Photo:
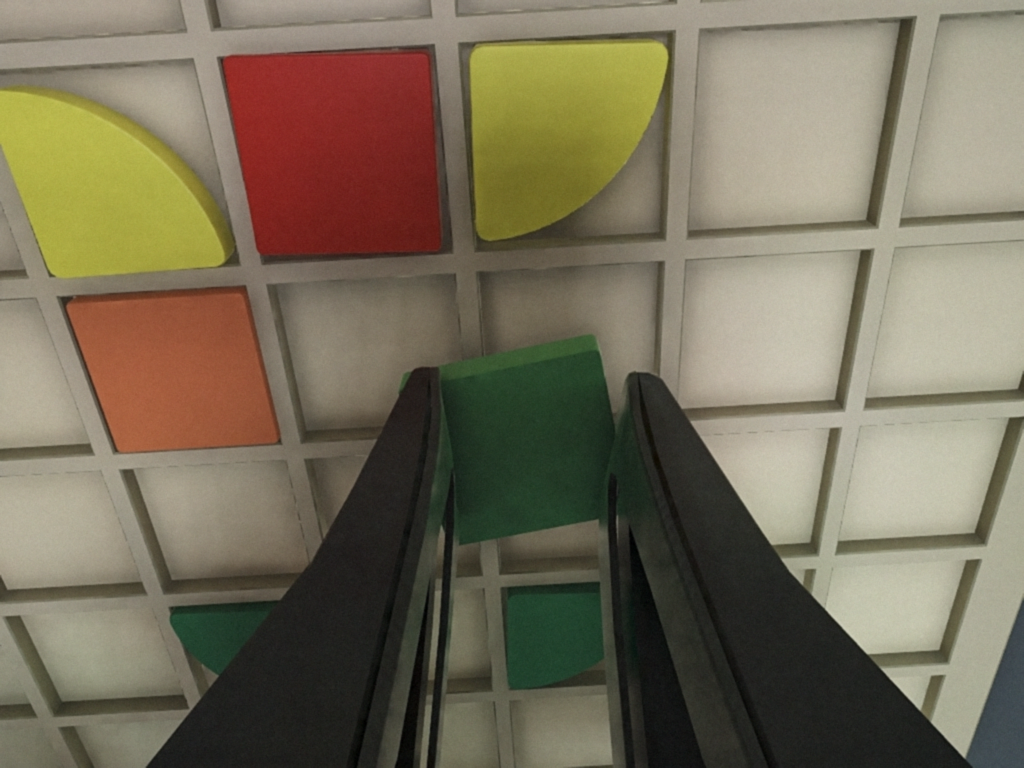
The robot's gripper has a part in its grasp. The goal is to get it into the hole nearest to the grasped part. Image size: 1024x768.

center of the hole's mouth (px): (571, 351)
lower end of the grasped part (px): (517, 435)
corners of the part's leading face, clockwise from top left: (400, 372), (595, 331), (625, 492), (450, 526)
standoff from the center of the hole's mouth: 16 mm
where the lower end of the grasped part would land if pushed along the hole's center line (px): (514, 378)
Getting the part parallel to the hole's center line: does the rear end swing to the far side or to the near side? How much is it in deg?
far side, 1°
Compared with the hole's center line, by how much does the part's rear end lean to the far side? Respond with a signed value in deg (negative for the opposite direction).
-1
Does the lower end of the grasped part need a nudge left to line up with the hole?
no
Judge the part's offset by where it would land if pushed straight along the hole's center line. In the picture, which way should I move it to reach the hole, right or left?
right
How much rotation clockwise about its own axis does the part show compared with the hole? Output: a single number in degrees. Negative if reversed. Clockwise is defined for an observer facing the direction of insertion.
-9
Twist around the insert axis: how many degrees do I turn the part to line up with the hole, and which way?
9°, clockwise
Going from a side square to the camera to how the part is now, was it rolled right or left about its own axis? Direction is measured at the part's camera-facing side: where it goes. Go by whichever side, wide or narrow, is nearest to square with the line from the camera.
left
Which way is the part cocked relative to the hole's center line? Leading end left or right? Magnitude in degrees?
0°
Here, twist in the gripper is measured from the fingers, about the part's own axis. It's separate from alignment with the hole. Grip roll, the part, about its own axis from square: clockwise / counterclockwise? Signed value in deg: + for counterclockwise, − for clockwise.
14
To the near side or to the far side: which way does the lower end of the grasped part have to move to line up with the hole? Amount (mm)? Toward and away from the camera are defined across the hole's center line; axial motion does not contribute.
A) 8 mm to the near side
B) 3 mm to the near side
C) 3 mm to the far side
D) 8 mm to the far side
B
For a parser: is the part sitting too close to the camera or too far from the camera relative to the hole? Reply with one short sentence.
It is too far from the camera.
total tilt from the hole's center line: 1°
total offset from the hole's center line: 10 mm
